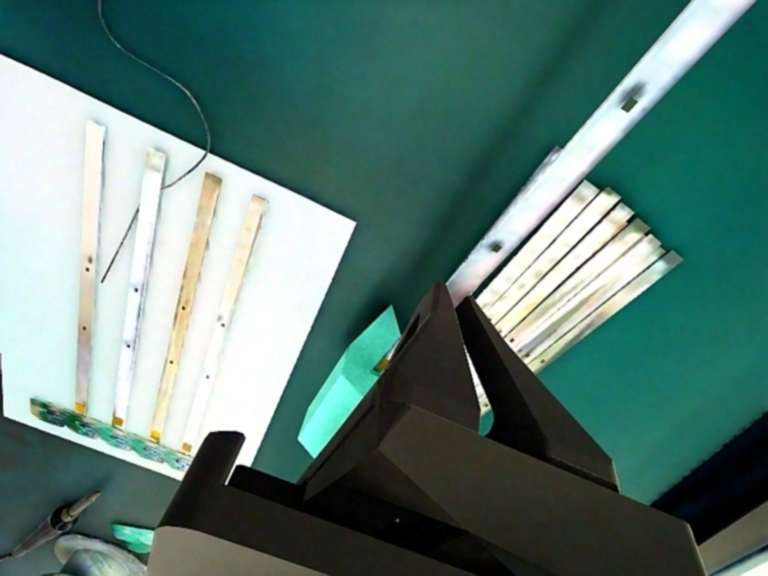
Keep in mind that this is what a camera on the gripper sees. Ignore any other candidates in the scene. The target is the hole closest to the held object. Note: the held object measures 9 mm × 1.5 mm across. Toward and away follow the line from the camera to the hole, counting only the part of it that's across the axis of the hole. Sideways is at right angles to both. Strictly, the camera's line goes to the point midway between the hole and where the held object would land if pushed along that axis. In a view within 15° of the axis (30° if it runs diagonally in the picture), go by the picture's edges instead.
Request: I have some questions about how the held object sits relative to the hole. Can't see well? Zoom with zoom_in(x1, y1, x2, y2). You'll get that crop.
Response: zoom_in(340, 310, 440, 410)
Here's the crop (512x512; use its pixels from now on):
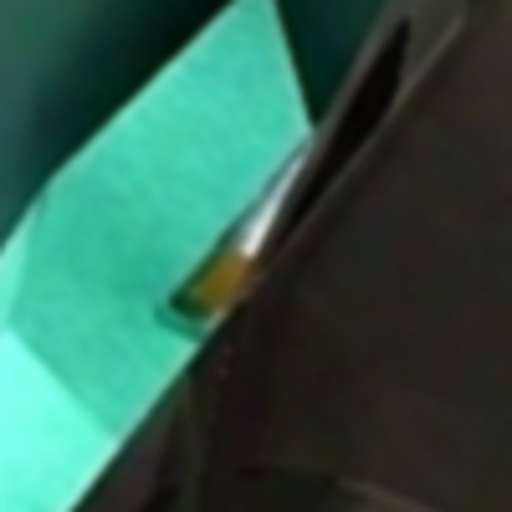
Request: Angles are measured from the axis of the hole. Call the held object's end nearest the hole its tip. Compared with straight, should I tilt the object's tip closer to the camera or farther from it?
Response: Closer to the camera.
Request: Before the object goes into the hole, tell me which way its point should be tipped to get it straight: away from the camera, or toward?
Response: Toward
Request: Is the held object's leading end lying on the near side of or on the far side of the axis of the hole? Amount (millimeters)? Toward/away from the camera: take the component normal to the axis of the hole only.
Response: Far side, 0.2 mm
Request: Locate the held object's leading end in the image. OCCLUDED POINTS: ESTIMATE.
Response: (212, 319)
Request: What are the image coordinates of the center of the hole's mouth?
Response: (201, 336)
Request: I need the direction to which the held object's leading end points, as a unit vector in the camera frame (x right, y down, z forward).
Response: [-0.39, 0.56, 0.73]
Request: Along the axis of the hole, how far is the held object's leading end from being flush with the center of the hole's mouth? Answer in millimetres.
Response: 2.2 mm
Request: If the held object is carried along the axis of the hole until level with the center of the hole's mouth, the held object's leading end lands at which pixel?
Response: (201, 334)
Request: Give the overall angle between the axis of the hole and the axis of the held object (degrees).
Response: 18°
